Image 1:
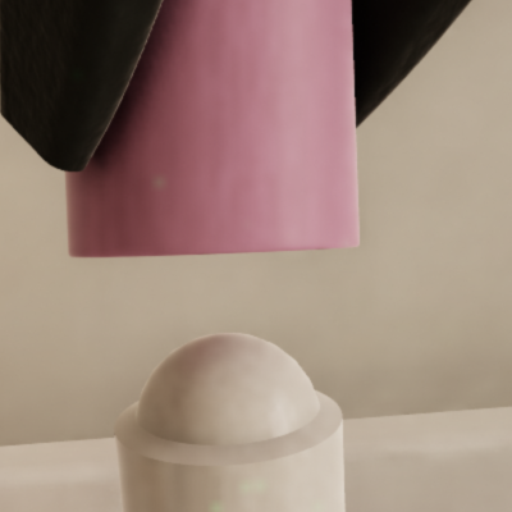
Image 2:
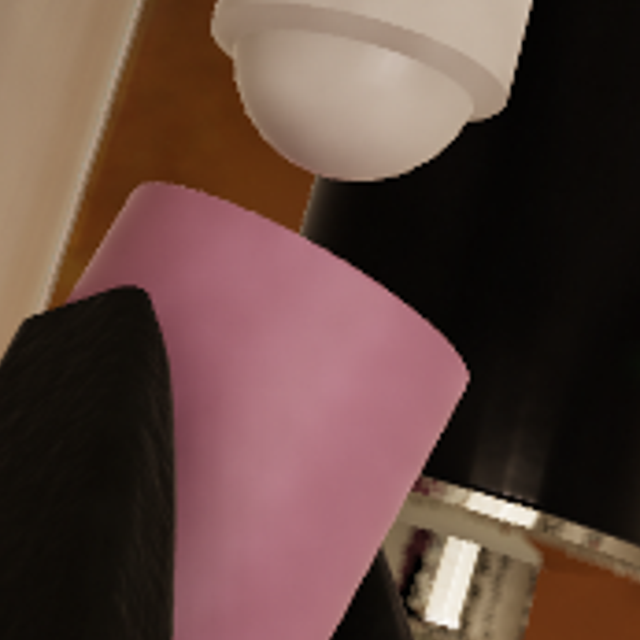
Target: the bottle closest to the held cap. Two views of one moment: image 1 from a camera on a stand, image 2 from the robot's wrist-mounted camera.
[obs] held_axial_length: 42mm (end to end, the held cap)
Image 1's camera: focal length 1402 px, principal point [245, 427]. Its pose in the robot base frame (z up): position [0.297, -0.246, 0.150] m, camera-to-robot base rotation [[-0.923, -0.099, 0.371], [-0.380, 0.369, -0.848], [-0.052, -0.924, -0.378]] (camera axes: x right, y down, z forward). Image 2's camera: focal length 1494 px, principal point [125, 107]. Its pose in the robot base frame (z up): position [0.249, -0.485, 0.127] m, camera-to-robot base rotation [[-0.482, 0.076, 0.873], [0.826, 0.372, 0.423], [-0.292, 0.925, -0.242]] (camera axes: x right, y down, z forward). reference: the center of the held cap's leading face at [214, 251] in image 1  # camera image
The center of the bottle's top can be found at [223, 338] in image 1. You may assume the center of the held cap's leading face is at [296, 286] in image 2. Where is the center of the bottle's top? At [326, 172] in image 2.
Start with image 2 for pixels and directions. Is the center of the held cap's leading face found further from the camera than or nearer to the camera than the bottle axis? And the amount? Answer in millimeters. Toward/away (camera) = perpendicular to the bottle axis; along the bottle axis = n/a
0.5 mm further
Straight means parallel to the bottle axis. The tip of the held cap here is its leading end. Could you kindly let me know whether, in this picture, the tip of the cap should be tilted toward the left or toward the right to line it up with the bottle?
The tip should be tilted toward the left.
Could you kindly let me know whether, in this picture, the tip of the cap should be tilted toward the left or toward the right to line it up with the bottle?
The tip should be tilted toward the left.
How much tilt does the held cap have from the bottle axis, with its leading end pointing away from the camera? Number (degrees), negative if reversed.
4
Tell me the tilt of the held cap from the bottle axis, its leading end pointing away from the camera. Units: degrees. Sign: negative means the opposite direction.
4
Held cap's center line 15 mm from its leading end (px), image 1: [209, 131]
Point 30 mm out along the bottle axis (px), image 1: [208, 105]
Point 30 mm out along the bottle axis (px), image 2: [243, 471]
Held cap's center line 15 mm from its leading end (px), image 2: [219, 421]
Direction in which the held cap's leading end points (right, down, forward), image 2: [0.51, -0.82, 0.26]
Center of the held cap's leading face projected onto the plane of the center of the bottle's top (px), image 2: [327, 173]
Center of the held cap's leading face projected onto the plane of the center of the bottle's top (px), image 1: [219, 339]
